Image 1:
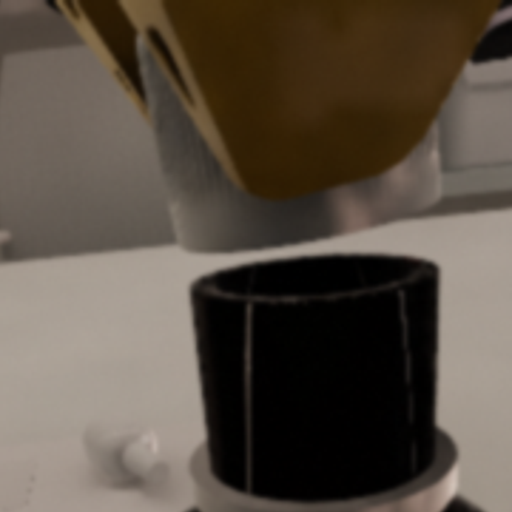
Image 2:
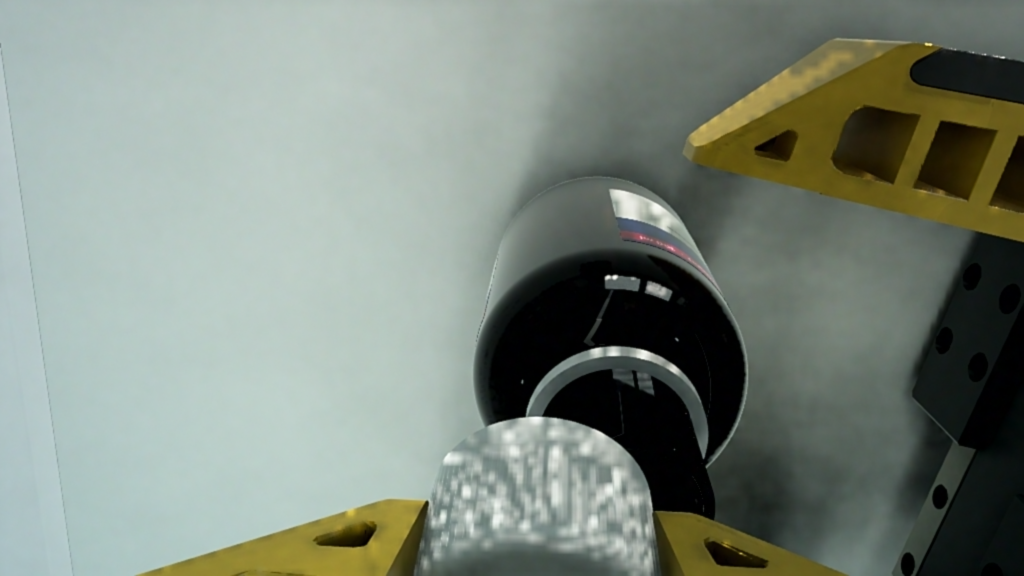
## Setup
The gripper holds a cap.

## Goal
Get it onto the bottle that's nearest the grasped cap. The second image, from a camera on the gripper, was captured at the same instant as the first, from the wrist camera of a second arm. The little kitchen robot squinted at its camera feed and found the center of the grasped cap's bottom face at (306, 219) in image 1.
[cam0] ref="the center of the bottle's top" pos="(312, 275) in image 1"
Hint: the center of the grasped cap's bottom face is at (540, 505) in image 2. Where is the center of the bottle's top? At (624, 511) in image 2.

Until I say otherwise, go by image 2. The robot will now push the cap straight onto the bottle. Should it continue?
Not yet. Tilt the cap's back end 6 degrees to the near side, pivoting on its leading end. Move the cap 10.7 mm right and 3.8 mm to the far side. Then guide it straight on.
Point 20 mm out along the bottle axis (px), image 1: (300, 24)
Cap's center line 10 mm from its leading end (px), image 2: (537, 566)
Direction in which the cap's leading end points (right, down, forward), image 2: [0.06, -0.45, 0.89]
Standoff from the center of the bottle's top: 3.6 mm
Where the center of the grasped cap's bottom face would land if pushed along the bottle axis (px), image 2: (540, 488)
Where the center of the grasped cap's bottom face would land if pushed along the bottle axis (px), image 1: (308, 256)
